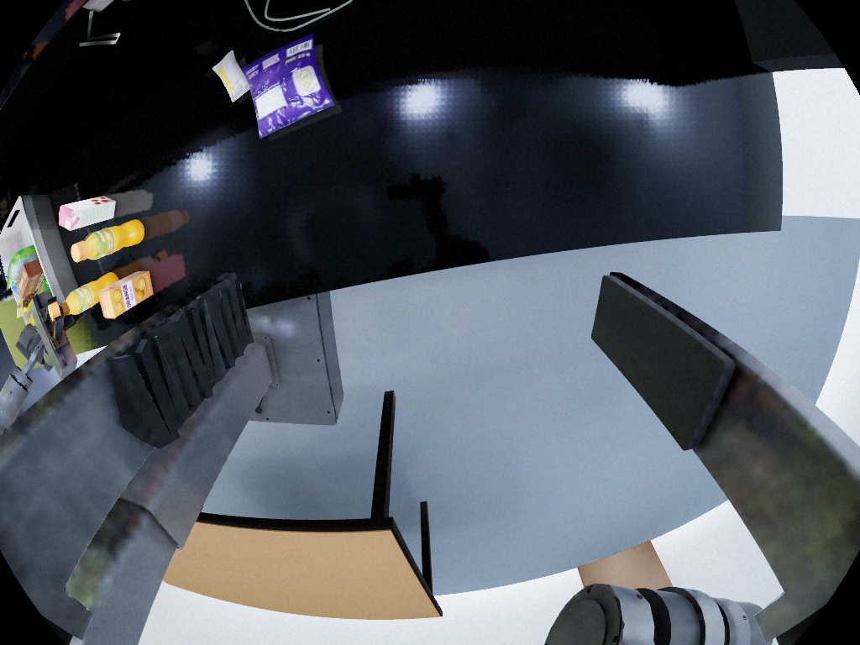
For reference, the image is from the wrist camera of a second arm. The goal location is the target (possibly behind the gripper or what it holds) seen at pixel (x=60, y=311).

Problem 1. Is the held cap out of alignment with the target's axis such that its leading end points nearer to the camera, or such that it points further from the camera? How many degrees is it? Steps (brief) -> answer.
If it were straight, the held cap would be seen about 63° from end-on
It's seen about 80° from end-on
Its back end leans 80 - 63 = 17° further from the camera, so its leading end points nearer to the camera
So: 17 degrees nearer
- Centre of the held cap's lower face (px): (58, 309)
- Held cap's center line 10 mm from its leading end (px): (54, 311)
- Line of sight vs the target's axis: 63 degrees
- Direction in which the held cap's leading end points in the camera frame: [0.26, -0.38, 0.89]
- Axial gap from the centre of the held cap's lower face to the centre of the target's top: 7.0 mm
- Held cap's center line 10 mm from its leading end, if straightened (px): (54, 311)
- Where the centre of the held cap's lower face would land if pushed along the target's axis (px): (60, 308)
